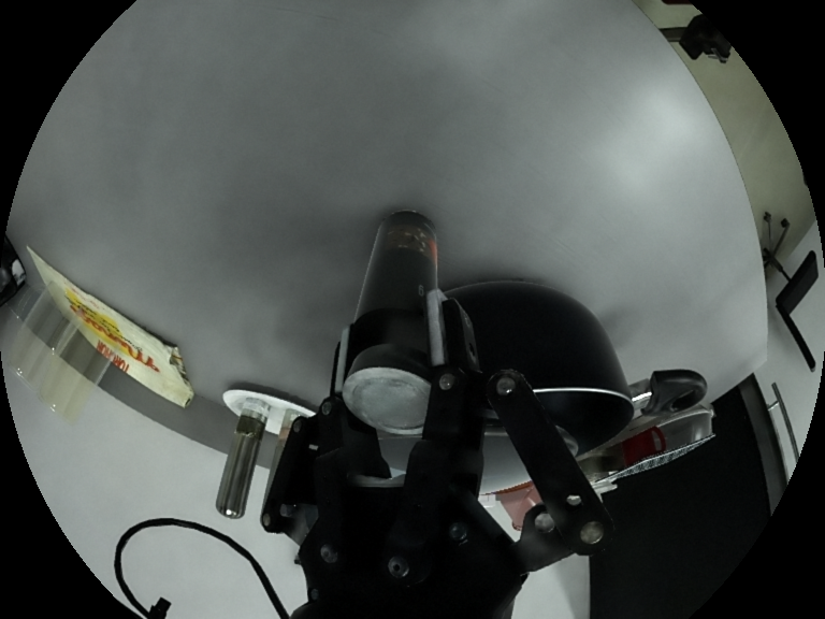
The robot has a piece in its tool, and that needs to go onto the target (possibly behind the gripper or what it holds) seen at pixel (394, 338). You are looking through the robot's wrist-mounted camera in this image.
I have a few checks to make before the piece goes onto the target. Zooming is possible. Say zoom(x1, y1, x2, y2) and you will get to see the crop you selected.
zoom(330, 280, 500, 450)
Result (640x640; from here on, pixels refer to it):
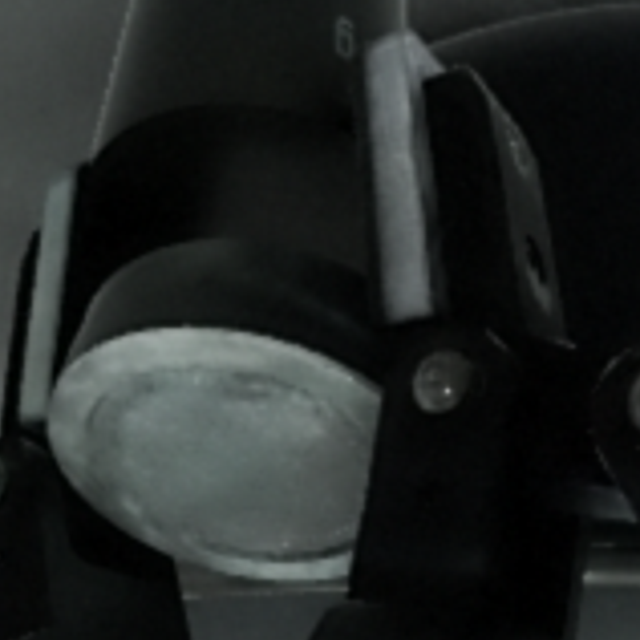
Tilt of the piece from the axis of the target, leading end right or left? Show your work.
Leading end at (263, 381)
10 mm back along its center line: (243, 453)
If it were straight, that would be at (255, 465)
The difference has a component of 13.5 px left
At about 9.79 px/mm, that's 13.5 / 9.79 = 1.4 mm
Its back end leans asin(1.4 / 10) = 8° that way, so its leading end points right
Final answer: right
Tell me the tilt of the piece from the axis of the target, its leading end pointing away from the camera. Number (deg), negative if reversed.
+11
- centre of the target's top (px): (242, 217)
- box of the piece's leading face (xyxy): [85, 239, 450, 492]
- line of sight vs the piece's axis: 51°
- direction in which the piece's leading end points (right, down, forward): [0.17, -0.56, 0.81]
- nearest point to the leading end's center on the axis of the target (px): (221, 389)
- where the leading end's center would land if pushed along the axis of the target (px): (279, 207)
